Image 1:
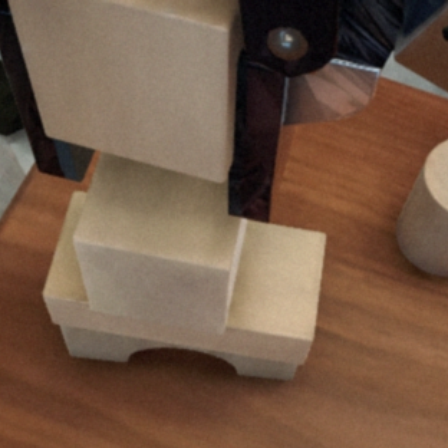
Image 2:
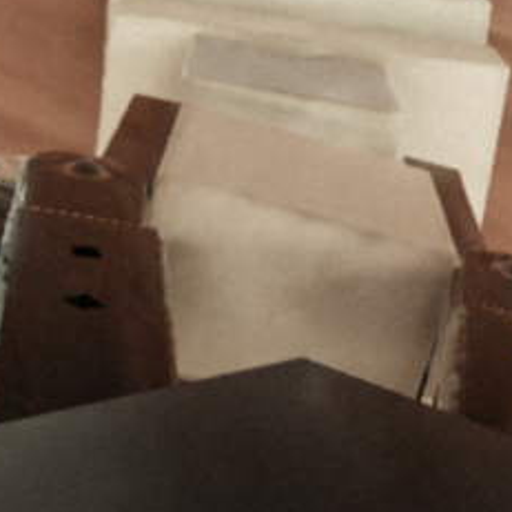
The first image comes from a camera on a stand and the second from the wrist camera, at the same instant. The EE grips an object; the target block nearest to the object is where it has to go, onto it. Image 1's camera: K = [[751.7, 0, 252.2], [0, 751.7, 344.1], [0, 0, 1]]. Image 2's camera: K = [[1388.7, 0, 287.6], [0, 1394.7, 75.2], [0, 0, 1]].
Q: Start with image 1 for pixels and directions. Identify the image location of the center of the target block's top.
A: (168, 189)

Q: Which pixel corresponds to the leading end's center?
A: (163, 94)

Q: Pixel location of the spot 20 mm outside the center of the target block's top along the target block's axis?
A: (165, 116)

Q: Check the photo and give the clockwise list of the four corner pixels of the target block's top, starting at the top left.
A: (110, 115), (258, 143), (230, 270), (70, 239)

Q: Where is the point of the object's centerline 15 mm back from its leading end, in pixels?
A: (158, 18)

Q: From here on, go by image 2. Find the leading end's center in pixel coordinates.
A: (273, 252)

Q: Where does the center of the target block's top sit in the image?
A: (274, 201)

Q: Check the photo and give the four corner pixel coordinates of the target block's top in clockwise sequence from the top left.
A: (180, 74), (406, 112), (364, 324), (145, 289)

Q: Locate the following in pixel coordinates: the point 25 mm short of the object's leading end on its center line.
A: (269, 337)

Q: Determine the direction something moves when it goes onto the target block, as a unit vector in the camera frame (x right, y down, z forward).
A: [-0.02, -0.22, 0.98]

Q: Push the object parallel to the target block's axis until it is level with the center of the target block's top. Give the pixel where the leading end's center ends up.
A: (271, 190)

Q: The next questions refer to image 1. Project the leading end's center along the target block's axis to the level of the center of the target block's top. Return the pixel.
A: (166, 182)

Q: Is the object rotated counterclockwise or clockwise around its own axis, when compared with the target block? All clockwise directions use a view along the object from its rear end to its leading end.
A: Clockwise

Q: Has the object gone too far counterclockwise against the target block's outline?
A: No

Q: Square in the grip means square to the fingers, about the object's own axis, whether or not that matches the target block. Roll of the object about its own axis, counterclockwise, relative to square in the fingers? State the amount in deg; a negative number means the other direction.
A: -3

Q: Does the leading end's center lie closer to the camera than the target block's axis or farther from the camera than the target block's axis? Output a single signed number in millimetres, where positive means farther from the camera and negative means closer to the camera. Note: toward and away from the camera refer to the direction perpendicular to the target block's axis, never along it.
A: +1.6

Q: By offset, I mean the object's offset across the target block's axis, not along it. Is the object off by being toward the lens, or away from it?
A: Away from the lens, 1.6 mm.

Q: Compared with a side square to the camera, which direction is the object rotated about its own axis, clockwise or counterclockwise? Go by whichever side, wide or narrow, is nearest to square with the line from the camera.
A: Clockwise

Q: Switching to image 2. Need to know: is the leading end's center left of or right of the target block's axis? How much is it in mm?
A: Left, 0.3 mm
